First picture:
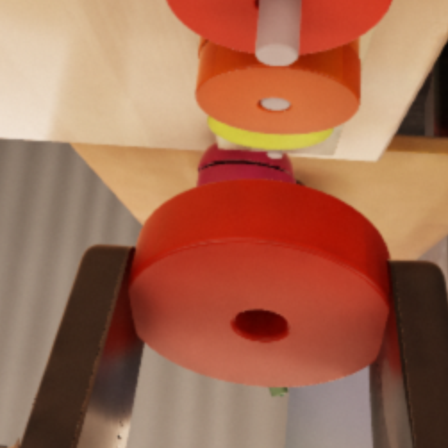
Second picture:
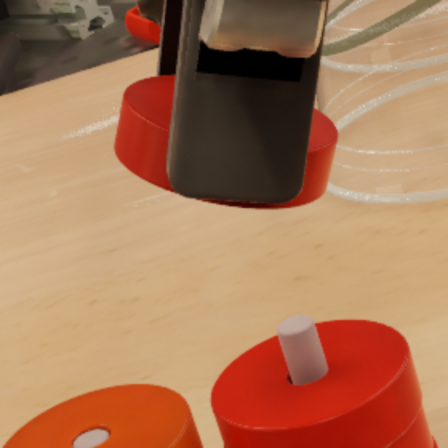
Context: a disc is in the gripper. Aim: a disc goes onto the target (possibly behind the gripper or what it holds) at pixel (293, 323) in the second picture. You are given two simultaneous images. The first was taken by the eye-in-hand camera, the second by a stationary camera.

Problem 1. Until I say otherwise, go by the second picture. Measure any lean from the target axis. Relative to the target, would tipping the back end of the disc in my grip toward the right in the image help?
No
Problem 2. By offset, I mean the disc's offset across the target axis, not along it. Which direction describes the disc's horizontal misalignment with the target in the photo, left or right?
Left
